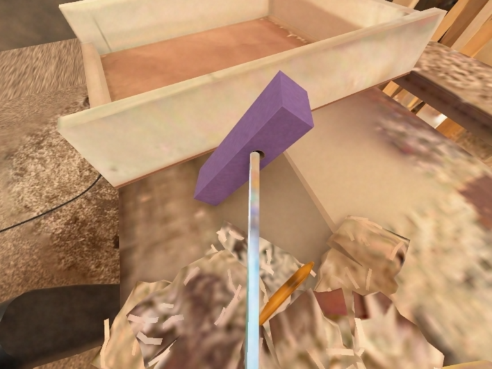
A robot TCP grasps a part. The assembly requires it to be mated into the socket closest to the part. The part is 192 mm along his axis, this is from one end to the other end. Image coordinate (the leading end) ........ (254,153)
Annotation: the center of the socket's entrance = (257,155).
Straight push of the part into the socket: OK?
Not yet. Swing the part's rear end 7 deg toward the viewer, pivoting on its leading end. Move the part 1.9 mm to the right and 2.8 mm away from the viewer. Then push it straight in.
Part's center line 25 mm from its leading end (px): (254,186)
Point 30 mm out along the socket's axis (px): (256,192)
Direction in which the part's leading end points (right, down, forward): [0.03, -0.88, 0.47]
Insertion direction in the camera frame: [0.05, -0.82, 0.57]
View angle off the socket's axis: 47 deg
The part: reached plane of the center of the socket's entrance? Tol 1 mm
Yes
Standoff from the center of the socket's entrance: 0.6 mm
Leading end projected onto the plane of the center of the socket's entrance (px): (254,152)
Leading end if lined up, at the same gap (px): (257,155)
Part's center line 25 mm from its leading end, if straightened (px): (253,183)
